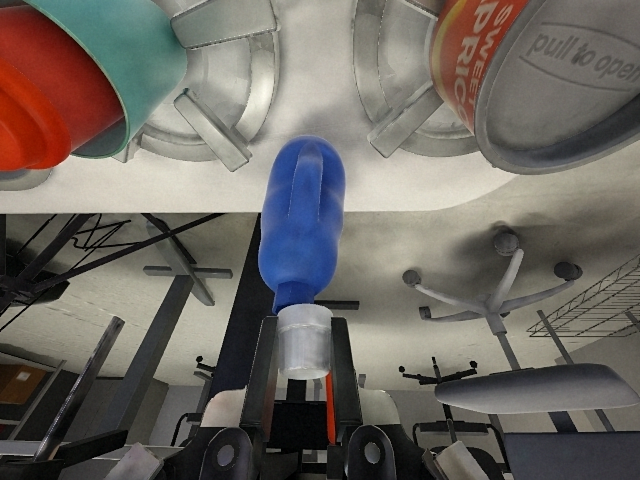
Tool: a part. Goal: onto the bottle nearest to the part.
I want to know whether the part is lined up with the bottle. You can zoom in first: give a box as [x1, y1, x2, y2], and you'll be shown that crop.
[250, 250, 390, 390]
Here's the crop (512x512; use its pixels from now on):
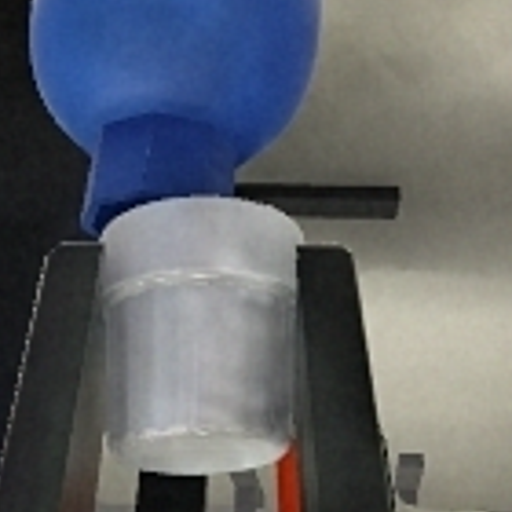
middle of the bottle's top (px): (156, 227)
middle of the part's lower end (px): (202, 239)
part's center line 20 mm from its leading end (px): (199, 419)
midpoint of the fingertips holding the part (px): (203, 292)
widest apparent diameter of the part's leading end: 203 px
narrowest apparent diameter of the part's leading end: 85 px
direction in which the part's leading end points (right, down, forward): [-0.02, -0.75, 0.66]
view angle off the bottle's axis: 66°
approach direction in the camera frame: [0.03, -0.75, 0.66]
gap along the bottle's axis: 3.4 mm
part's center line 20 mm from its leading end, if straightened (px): (189, 419)
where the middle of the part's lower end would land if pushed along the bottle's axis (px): (204, 214)

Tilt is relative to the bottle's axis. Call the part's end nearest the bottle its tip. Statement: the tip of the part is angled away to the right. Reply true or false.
false

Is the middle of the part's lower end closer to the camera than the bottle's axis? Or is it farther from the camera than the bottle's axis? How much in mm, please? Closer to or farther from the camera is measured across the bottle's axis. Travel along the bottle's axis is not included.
closer, 4.9 mm

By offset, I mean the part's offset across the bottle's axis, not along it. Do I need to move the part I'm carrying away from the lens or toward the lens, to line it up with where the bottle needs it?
I need to move it away from the lens.
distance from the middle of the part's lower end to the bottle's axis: 7.7 mm
